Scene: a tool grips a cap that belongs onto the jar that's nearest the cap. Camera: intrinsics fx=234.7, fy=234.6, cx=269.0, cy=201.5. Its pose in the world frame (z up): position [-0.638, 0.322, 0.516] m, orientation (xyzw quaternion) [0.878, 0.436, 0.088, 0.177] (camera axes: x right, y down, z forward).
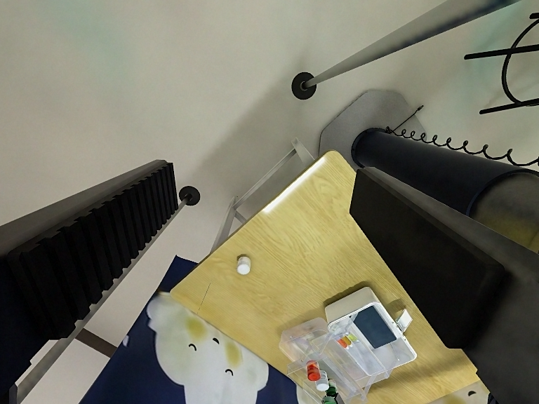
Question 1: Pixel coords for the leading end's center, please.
[330, 399]
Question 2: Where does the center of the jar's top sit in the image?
[331, 394]
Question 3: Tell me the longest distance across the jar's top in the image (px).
11 px
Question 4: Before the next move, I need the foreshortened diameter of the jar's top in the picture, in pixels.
6 px
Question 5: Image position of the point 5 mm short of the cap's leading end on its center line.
[330, 401]
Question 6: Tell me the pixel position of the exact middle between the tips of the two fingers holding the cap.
[330, 397]
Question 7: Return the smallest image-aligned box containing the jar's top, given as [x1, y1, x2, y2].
[326, 391, 336, 397]
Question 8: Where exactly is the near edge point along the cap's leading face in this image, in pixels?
[329, 396]
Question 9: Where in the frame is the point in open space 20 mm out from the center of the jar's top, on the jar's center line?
[333, 403]
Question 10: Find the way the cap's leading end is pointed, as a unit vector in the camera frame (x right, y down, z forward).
[0.17, -0.49, 0.85]
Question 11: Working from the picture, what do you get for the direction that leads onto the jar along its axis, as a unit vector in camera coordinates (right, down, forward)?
[0.00, -0.39, 0.92]
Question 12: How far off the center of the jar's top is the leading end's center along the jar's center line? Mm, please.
13.7 mm
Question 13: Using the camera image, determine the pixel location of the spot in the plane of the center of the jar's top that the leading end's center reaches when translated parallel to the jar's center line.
[329, 393]
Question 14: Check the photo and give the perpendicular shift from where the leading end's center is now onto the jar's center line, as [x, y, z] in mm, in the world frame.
[7.5, 3.2, 0.0]
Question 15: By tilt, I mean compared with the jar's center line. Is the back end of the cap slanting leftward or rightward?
It slants leftward.
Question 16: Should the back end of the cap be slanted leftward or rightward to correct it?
It should be slanted rightward.
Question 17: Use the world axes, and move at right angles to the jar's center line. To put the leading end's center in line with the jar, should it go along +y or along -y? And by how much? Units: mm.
Unclear from this view: somewhere between 1.0 mm -y and 11.0 mm +y. I'd look again from closer, or from another side.
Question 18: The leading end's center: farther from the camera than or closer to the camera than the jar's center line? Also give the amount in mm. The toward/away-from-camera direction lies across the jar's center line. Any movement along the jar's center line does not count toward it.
Can't tell exactly from this view: probably between 17.0 mm closer and 2.0 mm farther. A closer look or another angle would help.
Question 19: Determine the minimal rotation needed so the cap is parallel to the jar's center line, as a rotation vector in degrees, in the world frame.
[-12, 0, 0]
